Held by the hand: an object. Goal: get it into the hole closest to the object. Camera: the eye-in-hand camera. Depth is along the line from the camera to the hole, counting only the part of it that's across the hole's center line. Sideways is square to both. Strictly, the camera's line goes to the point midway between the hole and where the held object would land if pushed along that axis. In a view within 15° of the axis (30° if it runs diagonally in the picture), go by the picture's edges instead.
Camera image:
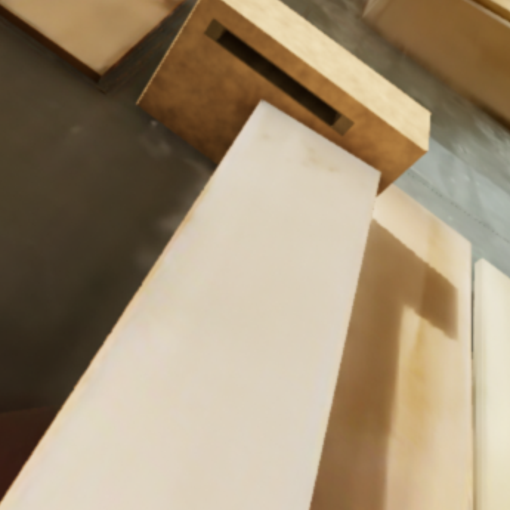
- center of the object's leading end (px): [318, 139]
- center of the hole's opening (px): [278, 77]
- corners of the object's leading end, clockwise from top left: [261, 98], [381, 171], [374, 179], [256, 108]
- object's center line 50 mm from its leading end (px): [286, 218]
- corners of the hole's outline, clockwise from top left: [224, 28], [342, 115], [331, 126], [216, 40]
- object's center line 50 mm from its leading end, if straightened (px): [285, 220]
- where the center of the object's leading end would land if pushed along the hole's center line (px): [318, 137]

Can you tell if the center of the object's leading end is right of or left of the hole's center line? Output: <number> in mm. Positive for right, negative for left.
23.7

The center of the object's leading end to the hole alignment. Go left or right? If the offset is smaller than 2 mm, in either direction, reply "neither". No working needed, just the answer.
left

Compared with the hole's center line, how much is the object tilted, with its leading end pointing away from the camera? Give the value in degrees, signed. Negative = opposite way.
1.1

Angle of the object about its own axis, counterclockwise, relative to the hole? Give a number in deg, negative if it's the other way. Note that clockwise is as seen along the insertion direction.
6.5

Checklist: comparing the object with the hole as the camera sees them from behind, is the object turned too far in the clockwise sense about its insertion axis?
No

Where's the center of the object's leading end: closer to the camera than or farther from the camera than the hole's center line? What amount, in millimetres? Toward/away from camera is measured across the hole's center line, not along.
farther, 15.4 mm
